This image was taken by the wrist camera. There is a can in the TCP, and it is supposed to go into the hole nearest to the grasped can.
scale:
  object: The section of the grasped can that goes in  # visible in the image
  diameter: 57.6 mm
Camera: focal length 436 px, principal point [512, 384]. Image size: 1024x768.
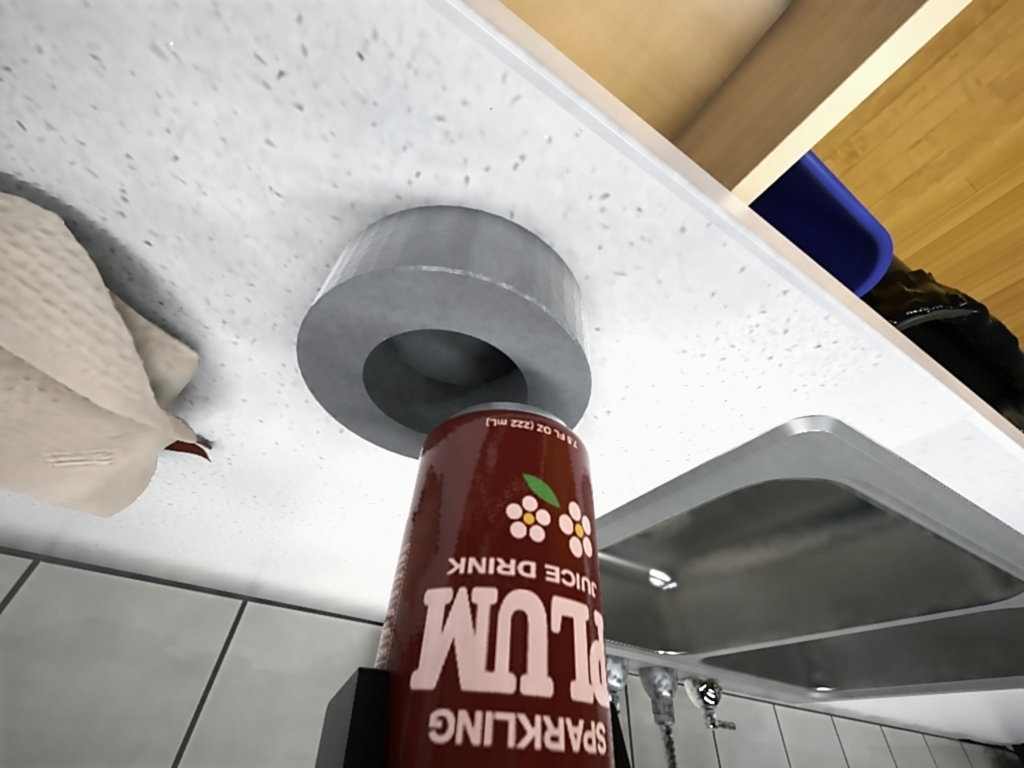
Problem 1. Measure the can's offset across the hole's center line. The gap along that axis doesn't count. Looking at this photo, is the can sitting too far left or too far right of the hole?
It's sitting too far right.

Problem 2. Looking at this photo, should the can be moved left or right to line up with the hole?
It should be moved left.

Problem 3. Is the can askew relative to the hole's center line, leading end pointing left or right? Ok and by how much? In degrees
left, 1°

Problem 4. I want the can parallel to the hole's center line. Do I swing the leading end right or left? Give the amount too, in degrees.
right, 1°

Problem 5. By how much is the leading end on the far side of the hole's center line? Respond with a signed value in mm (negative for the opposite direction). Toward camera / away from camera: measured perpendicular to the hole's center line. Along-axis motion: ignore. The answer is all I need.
1

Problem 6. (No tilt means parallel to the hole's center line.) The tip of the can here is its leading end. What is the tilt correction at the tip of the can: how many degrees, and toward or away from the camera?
2° away from the camera

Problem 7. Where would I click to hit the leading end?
[507, 440]

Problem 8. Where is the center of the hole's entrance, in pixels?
[446, 391]

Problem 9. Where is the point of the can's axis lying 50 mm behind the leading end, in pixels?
[496, 591]

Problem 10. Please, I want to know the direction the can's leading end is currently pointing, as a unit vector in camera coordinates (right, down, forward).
[0.05, -0.76, 0.64]

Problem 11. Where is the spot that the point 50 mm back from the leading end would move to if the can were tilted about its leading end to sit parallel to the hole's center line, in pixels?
[495, 590]

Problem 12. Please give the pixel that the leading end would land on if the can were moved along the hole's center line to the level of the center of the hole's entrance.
[510, 401]
